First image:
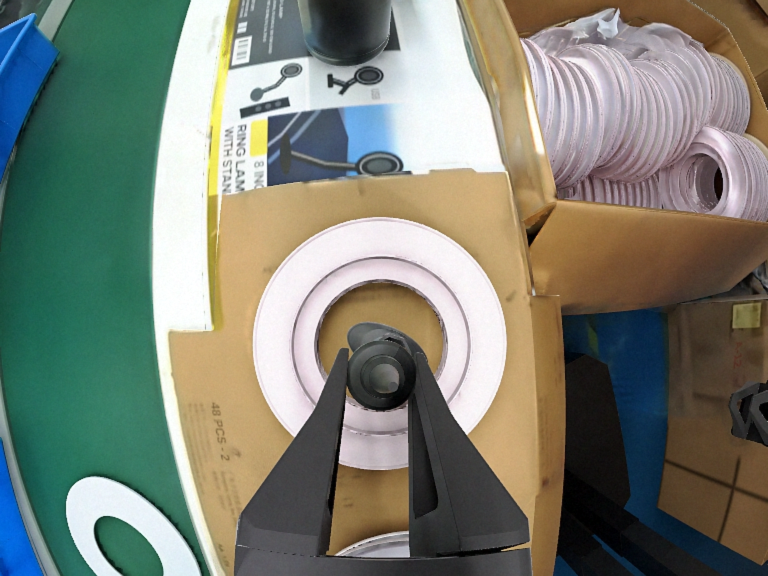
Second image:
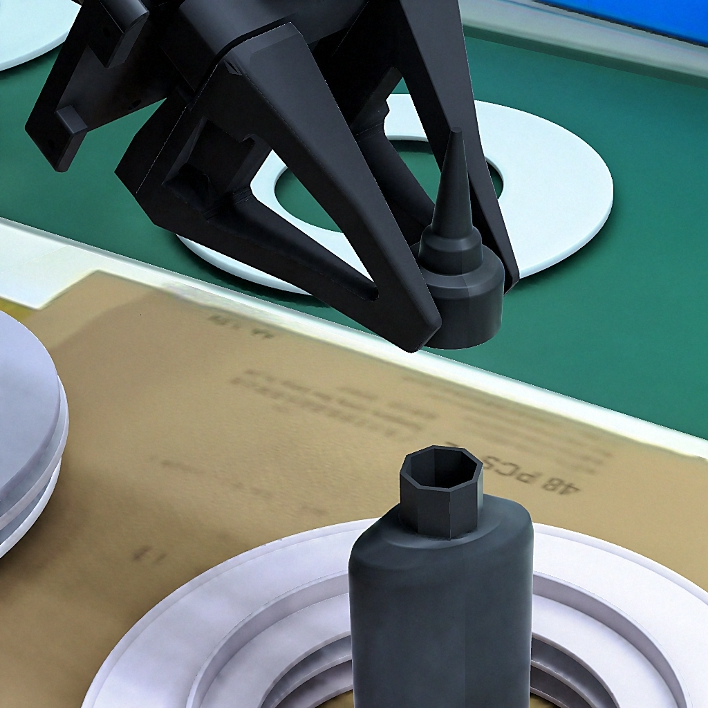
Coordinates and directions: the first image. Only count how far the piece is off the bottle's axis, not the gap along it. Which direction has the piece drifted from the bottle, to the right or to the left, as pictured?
It has drifted to the left.
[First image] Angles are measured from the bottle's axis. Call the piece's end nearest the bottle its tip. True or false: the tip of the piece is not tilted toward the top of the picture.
True
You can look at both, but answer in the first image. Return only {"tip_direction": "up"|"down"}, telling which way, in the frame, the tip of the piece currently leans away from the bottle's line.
{"tip_direction": "down"}
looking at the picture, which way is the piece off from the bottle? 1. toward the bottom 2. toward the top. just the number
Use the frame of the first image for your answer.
1
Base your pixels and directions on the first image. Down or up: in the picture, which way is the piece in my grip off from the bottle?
down
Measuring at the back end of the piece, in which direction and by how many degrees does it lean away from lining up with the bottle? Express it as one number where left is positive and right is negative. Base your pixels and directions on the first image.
-2°
